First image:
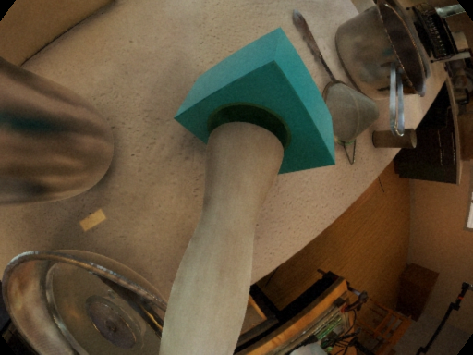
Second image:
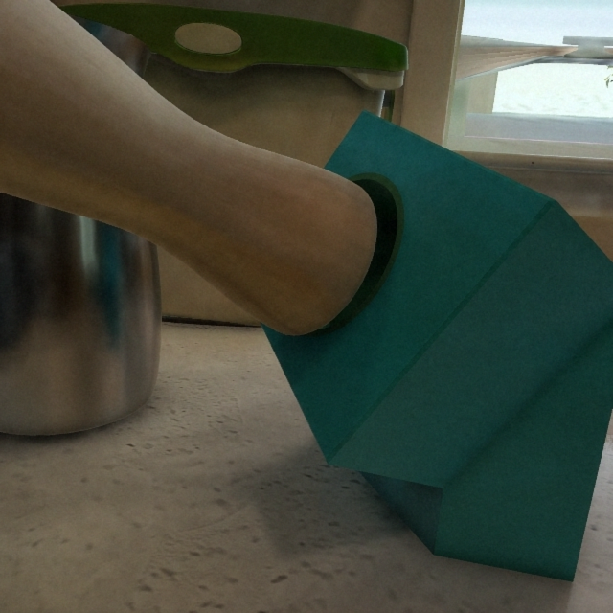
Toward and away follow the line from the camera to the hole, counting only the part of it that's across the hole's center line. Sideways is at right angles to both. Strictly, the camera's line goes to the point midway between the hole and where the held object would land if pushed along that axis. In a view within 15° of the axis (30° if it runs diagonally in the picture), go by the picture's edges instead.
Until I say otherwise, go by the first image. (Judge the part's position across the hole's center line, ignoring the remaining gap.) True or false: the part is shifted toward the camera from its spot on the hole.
False
